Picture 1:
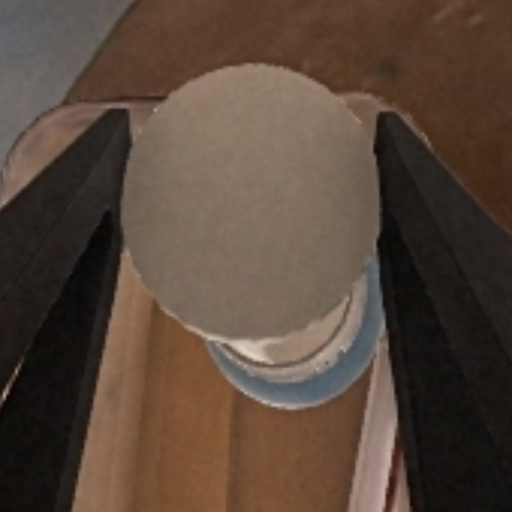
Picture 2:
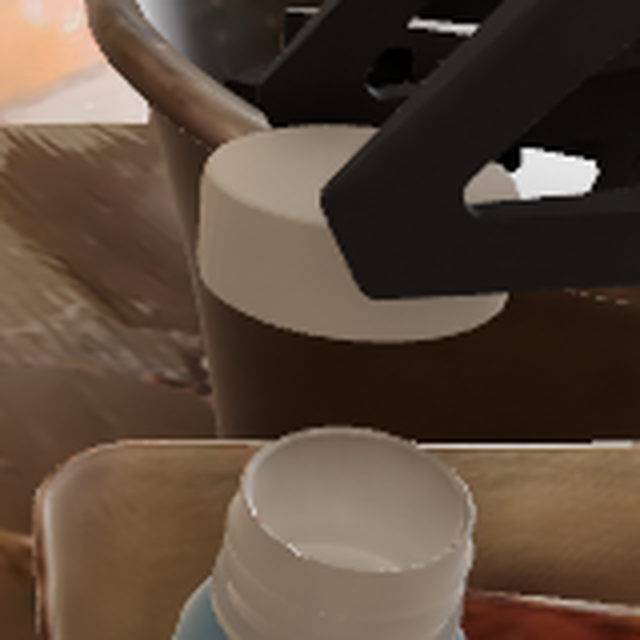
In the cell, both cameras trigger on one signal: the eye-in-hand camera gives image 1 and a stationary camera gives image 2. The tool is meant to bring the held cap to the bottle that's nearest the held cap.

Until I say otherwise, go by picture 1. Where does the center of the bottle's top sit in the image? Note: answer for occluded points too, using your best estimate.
(275, 274)
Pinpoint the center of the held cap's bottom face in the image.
(252, 205)
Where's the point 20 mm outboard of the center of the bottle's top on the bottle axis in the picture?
(264, 262)
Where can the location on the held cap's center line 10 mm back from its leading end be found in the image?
(252, 191)
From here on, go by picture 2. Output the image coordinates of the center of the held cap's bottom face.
(353, 273)
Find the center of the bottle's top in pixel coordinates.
(358, 495)
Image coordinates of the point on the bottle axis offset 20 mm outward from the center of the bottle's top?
(381, 381)
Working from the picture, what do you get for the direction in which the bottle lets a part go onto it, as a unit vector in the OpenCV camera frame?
[-0.03, 0.88, 0.48]
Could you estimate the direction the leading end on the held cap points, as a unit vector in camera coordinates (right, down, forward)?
[-0.01, 0.93, 0.36]
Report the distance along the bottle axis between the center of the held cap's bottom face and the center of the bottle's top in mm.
37 mm
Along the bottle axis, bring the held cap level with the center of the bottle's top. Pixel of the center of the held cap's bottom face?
(314, 496)
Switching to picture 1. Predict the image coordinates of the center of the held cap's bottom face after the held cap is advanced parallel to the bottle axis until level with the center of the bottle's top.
(275, 240)
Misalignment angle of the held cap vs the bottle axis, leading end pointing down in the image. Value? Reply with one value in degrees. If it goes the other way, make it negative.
1
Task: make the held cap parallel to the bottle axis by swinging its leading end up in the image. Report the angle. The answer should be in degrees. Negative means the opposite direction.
1
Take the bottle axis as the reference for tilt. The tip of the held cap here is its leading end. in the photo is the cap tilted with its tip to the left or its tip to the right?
left
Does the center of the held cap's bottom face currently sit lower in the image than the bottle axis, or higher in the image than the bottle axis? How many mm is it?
higher, 7 mm
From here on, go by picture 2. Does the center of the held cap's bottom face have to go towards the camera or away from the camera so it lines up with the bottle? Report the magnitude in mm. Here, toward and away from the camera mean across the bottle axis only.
away, 2 mm
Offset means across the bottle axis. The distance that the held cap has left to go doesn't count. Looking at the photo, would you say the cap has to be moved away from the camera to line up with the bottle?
Yes
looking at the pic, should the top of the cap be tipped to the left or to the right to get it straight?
right
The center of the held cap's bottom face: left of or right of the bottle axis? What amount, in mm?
left, 6 mm
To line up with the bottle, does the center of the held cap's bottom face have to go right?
yes
